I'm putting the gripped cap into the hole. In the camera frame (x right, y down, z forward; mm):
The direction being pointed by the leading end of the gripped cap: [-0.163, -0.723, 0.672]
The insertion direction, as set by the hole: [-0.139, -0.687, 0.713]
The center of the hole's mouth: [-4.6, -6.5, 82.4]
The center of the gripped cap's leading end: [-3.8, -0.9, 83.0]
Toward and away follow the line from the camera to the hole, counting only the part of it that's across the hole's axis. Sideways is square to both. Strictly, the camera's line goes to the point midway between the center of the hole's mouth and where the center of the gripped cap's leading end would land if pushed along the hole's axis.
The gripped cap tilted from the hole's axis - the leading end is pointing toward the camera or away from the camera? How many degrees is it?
toward, 3°
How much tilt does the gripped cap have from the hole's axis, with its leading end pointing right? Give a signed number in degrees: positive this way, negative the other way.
-1
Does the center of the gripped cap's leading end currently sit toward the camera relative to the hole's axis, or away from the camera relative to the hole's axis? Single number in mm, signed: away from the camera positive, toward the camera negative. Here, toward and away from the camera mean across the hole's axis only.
4.5
